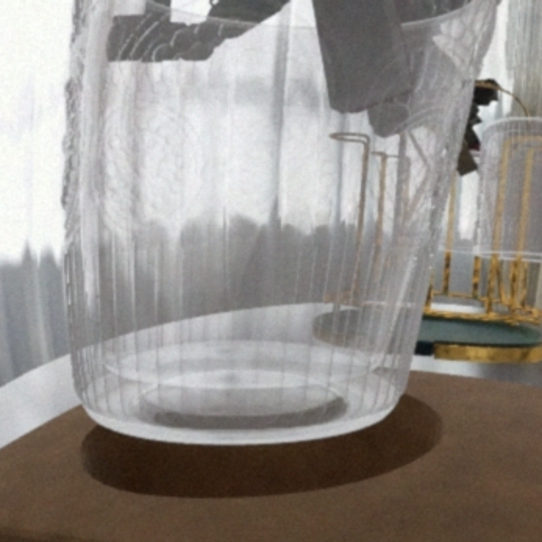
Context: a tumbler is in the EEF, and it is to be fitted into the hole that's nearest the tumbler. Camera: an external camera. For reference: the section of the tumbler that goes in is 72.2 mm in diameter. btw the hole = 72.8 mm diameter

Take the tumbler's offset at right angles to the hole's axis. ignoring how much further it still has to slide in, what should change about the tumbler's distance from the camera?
make it closer
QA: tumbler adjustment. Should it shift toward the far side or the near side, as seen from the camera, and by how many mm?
Near side, 8 mm
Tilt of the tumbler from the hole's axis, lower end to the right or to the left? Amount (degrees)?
5 degrees left
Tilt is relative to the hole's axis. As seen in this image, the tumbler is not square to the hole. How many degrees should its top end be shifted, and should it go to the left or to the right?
5 degrees, to the left
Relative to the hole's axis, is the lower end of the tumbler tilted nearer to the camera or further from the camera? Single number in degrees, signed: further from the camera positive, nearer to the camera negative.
-1
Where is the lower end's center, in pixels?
(239, 398)
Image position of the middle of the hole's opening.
(259, 418)
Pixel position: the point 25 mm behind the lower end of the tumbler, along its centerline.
(246, 280)
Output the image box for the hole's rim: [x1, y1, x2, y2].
[79, 375, 444, 498]
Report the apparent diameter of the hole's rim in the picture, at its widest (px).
366
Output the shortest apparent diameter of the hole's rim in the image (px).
120
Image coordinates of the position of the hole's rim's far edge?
(255, 376)
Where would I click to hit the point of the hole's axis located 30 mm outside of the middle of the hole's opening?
(256, 267)
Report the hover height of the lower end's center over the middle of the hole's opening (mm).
2
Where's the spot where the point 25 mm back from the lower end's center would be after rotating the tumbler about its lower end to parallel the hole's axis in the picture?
(235, 281)
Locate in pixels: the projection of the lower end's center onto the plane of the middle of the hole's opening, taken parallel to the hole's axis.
(239, 408)
